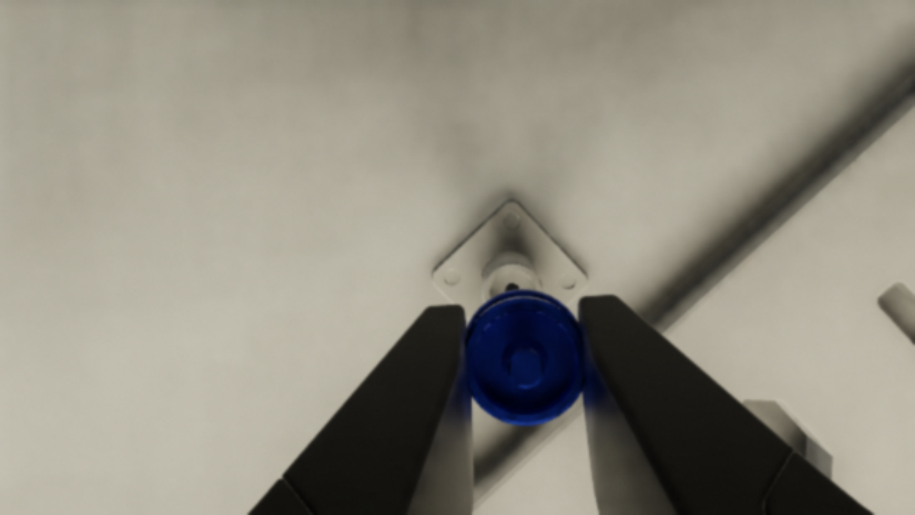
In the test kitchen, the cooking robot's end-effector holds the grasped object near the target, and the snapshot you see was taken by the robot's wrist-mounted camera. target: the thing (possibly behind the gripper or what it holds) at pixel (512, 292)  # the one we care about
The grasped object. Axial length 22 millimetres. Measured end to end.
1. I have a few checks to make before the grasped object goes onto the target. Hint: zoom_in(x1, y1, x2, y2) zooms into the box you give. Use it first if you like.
zoom_in(420, 190, 680, 450)
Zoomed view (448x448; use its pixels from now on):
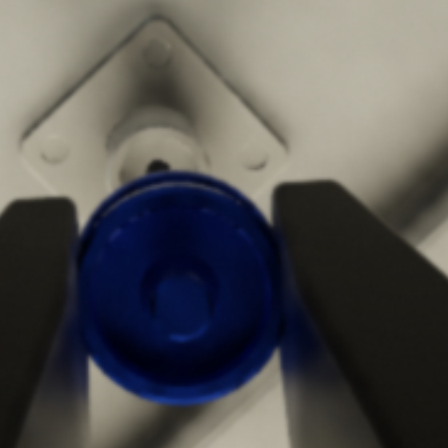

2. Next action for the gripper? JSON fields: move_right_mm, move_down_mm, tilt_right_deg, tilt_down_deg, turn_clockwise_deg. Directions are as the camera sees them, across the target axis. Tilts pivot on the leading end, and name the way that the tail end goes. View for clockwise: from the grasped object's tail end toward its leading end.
{"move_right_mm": -0.9, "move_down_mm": -5.0, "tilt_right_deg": 2, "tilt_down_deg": 6, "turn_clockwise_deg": 0}

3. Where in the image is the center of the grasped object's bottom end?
(176, 273)

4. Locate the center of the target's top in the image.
(159, 176)

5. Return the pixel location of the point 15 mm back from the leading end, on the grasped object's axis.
(180, 295)

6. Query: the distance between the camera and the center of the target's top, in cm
12.4 cm

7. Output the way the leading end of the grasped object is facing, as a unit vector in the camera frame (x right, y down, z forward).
[0.06, 0.01, 1.00]

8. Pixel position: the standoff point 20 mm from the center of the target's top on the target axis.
(168, 217)

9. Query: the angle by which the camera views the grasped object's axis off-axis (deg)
5

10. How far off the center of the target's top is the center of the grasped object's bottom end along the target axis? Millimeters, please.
Unclear from nearly end-on: roughly 10 to 23 mm. A look from the side would settle it.

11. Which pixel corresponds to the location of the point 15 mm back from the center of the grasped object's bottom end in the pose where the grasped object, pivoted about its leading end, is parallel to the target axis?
(187, 321)

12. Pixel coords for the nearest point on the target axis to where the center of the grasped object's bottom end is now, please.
(164, 202)

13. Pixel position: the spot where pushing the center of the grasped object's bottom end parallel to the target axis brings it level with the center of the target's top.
(169, 239)
